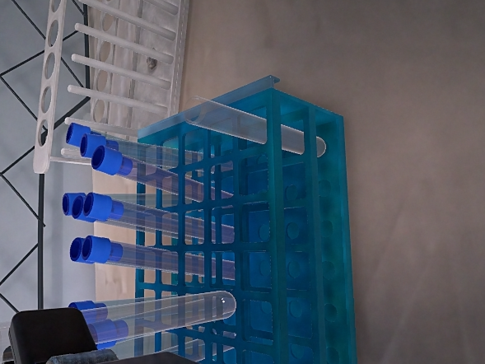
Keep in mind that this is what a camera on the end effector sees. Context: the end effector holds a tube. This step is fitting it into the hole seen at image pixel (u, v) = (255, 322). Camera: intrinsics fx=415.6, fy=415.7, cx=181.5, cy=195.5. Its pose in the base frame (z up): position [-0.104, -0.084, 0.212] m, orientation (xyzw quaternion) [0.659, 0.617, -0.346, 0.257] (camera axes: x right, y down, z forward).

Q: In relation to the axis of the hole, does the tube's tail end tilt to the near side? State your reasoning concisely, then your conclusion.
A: If it were straight, the tube would be seen about 44° from end-on
It's seen about 47° from end-on
Its tail end leans 47 - 44 = 3° to the far side, so its leading end points to the near side
Answer: no

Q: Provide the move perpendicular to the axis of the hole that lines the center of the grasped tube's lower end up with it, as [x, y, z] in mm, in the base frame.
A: [9.2, 2.2, 0.0]

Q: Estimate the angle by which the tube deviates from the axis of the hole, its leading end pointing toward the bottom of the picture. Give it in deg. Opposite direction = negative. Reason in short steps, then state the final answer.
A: Leading end at (232, 302)
50 mm back along its center line: (133, 319)
If it were straight, that would be at (136, 313)
The difference has a component of 6.0 px toward the bottom of the picture
At about 2.83 px/mm, that's 6.0 / 2.83 = 2.1 mm
Its tail end leans asin(2.1 / 50) = 2° that way, so its leading end points toward the top of the picture
Answer: -2

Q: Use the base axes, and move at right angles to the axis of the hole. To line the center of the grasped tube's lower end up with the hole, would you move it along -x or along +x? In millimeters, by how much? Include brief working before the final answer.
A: Move toward the bottom of the picture ≈ 9.4 mm, along [0.98, 0.20, 0.00]
Move to the far side ≈ -0.3 mm, along [0.20, -0.98, 0.00]
x: 9.4 × 0.98 + -0.3 × 0.2 = 9.2 mm
Answer: 9.2 mm +x

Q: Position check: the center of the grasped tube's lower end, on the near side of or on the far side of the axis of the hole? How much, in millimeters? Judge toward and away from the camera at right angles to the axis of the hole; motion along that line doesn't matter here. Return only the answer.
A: 0.3 mm to the far side

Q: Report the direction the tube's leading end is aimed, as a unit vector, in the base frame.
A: [-0.05, 0.04, -1.00]

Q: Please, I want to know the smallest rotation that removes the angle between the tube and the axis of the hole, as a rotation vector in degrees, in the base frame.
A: [-3, -3, 0]
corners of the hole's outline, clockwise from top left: (240, 299), (271, 302), (272, 347), (241, 340)
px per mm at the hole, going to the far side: 1.7
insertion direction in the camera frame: [0.77, 0.09, 0.63]
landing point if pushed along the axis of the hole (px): (251, 300)
